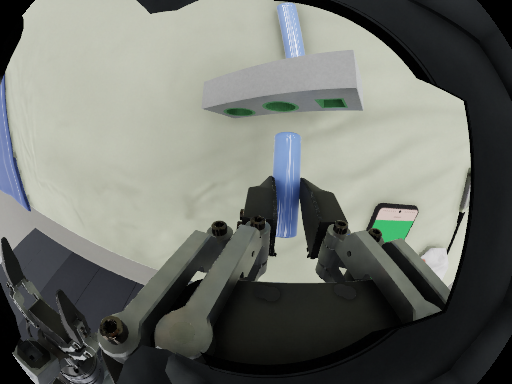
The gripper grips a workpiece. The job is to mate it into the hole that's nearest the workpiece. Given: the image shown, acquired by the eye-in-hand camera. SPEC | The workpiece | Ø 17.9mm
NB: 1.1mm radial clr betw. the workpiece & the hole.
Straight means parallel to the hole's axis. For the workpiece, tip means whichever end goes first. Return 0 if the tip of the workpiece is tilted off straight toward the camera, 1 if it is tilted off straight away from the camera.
1

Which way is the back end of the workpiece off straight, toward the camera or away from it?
Toward the camera, by 10°.

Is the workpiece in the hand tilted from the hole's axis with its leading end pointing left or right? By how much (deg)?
1 degree left

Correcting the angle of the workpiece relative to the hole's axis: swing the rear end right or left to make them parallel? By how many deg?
1 degree left

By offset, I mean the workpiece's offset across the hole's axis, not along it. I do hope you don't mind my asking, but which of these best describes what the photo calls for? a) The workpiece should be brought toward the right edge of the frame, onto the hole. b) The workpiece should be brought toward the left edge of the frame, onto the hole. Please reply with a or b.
b

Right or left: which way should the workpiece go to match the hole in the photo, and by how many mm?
Left, 6 mm
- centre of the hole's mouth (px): (280, 106)
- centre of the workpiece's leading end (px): (287, 135)
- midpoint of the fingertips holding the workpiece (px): (285, 180)
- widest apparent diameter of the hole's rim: 30 px
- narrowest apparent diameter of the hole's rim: 9 px
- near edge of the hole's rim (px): (280, 102)
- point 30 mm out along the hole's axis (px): (278, 150)
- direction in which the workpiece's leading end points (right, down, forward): [0.06, -1.00, 0.04]

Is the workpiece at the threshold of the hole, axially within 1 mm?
no
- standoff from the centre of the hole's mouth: 2.0 cm
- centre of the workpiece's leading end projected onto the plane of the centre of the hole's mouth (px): (288, 107)
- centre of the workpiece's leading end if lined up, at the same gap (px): (279, 135)
